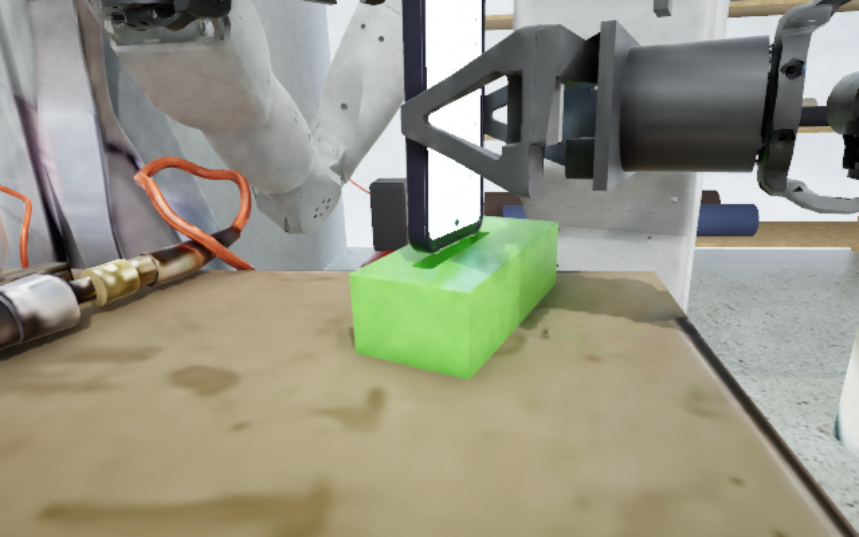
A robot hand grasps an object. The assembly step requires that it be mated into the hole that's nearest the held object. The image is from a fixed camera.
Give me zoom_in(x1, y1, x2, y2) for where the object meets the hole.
zoom_in(290, 0, 750, 460)
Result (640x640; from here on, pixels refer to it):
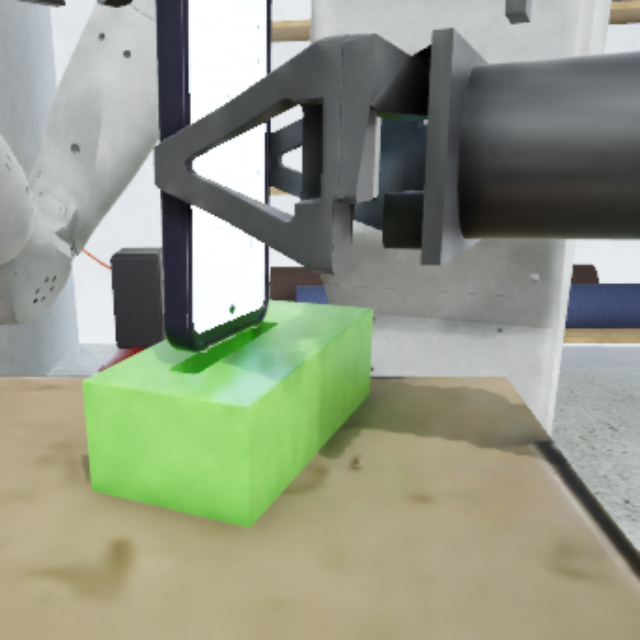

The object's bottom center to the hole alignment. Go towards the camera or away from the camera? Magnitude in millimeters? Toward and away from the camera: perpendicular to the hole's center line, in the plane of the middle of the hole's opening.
Can't tell exactly from this view: probably between 4.0 mm towards and 9.0 mm away. I'd look again from closer, or from another side.

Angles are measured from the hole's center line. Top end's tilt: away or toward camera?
away

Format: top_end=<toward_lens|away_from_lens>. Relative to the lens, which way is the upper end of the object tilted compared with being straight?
top_end=away_from_lens

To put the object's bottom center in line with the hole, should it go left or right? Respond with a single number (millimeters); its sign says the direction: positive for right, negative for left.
2.8

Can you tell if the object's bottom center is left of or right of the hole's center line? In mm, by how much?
Left, 2.8 mm
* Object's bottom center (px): (222, 338)
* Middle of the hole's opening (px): (228, 344)
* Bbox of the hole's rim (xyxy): [166, 320, 280, 374]
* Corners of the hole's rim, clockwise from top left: (166, 370), (254, 320), (280, 323), (196, 374)
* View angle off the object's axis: 78°
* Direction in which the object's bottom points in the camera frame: [0.02, 0.97, 0.26]
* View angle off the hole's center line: 74°
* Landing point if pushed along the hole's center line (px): (222, 343)
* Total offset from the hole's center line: 3.1 mm
